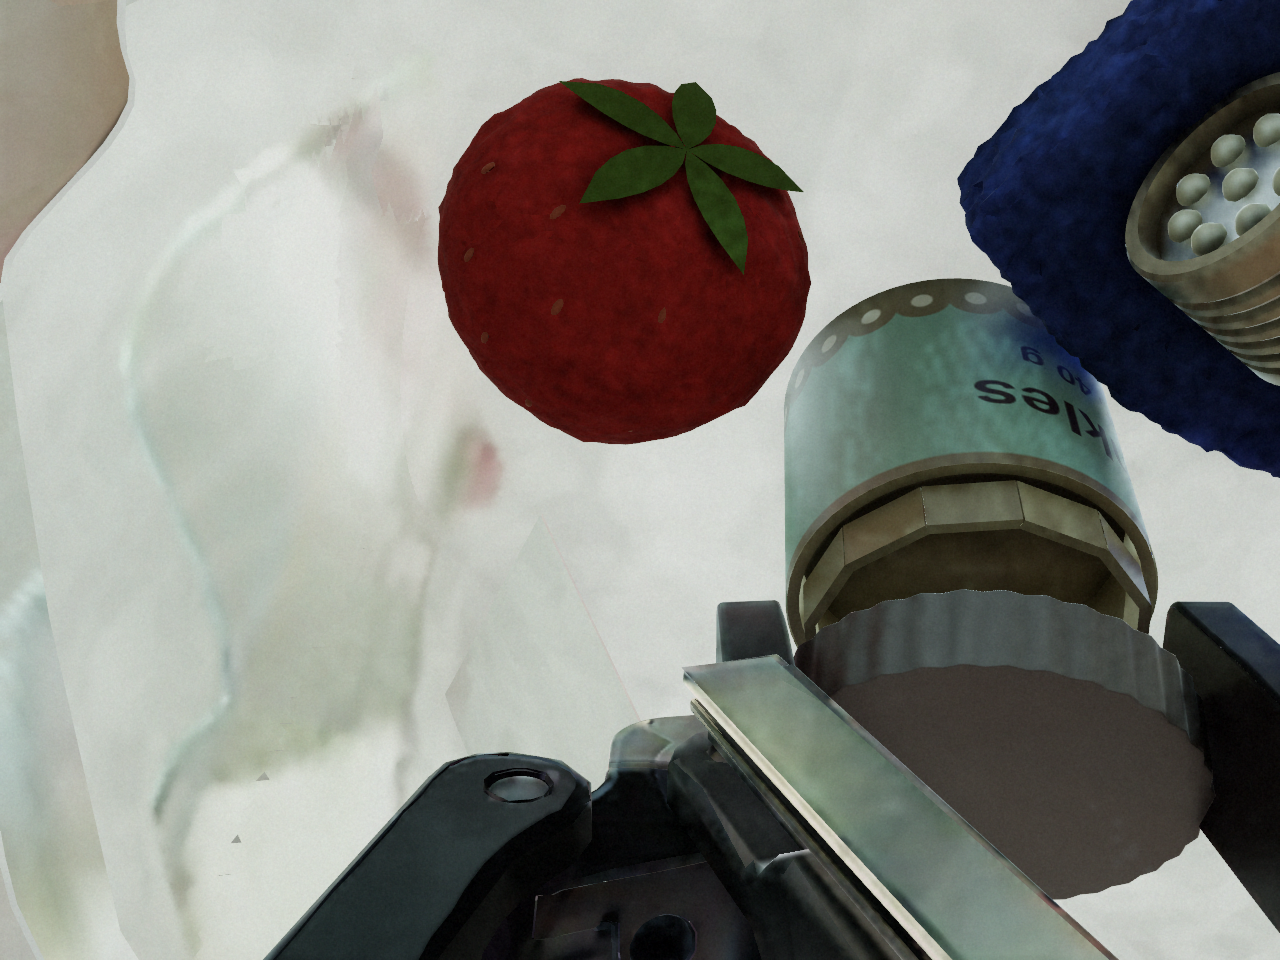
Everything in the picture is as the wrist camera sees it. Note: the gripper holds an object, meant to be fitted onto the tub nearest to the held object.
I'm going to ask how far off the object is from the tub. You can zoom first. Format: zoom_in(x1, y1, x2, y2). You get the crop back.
zoom_in(680, 330, 1280, 930)
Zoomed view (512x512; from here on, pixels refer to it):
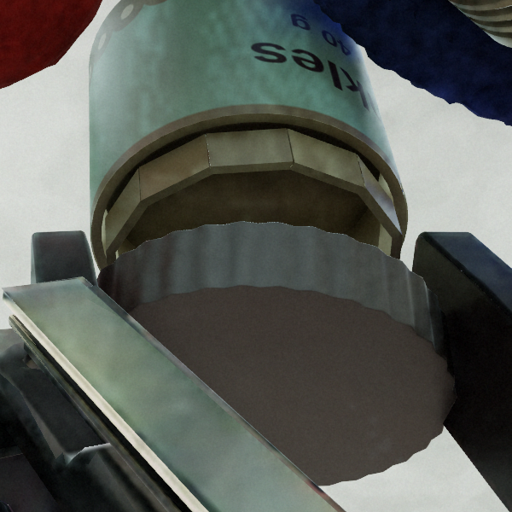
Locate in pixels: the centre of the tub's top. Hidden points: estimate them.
(251,271)
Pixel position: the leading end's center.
(255,335)
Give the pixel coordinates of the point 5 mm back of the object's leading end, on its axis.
(256,367)
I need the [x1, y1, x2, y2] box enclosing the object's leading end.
[76, 221, 446, 429]
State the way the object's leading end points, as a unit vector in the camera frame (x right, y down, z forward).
[0.15, -0.72, 0.68]
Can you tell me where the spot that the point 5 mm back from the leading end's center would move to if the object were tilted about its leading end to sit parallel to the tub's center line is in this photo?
(259,364)
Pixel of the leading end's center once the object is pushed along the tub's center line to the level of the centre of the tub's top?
(245,263)
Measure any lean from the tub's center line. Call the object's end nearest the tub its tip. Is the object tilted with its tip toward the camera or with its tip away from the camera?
It's tilted 5° with its tip toward the camera.
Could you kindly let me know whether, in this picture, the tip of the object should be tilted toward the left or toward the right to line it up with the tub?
The tip should be tilted toward the left.
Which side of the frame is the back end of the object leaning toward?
Left
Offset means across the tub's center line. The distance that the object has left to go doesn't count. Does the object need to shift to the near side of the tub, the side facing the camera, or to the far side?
far
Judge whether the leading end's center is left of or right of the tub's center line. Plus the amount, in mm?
1 mm left
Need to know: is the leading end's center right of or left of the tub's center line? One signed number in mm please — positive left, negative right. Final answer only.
1
